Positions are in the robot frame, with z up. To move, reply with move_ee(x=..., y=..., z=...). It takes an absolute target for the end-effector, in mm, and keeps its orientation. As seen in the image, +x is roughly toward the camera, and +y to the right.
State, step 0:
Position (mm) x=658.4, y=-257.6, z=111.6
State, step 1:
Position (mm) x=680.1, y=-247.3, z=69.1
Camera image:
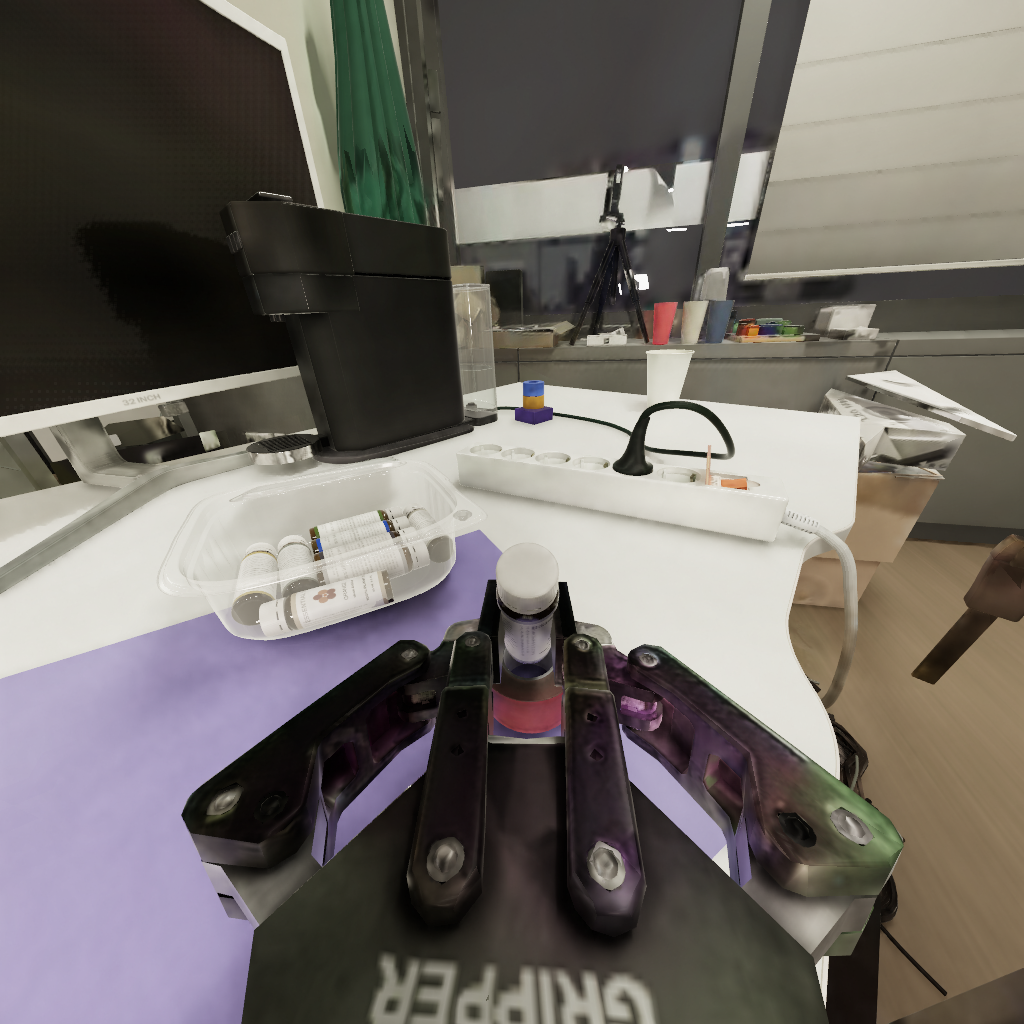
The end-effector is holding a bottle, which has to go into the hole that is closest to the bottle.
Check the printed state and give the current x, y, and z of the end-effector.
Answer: x=680.1, y=-247.3, z=69.1
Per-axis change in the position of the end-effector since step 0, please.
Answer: x=21.7, y=10.3, z=-42.5
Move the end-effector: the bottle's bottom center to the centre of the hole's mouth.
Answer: move_ee(x=681.8, y=-246.6, z=61.0)
